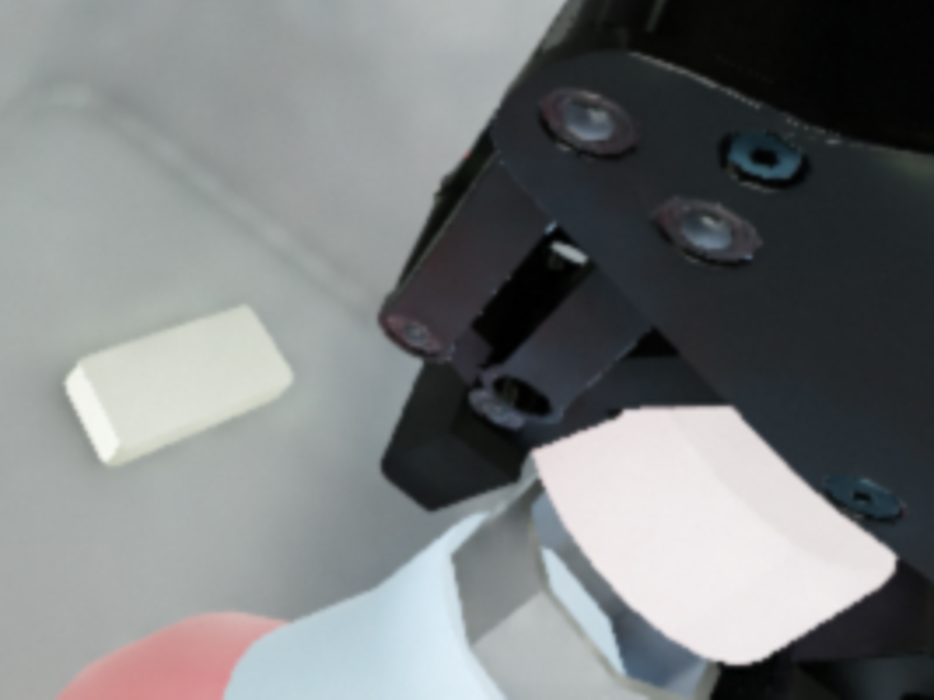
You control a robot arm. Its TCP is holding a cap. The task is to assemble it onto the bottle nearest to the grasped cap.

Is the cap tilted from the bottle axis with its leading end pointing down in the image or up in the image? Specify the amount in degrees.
0 degrees
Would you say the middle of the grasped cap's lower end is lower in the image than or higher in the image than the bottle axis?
higher
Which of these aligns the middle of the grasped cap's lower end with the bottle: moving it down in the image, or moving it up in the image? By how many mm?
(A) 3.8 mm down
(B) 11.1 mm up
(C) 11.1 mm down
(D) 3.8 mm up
A
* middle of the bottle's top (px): x=620, y=577
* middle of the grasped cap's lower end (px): x=650, y=497
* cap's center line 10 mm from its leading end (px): x=716, y=446
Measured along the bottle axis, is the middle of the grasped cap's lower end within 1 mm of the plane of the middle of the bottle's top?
no
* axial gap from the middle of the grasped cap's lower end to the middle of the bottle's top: 9.1 mm
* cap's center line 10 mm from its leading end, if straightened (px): x=716, y=445
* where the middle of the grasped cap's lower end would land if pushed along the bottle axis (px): x=594, y=541
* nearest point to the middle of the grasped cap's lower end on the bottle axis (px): x=678, y=534
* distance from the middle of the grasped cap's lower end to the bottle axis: 3.8 mm
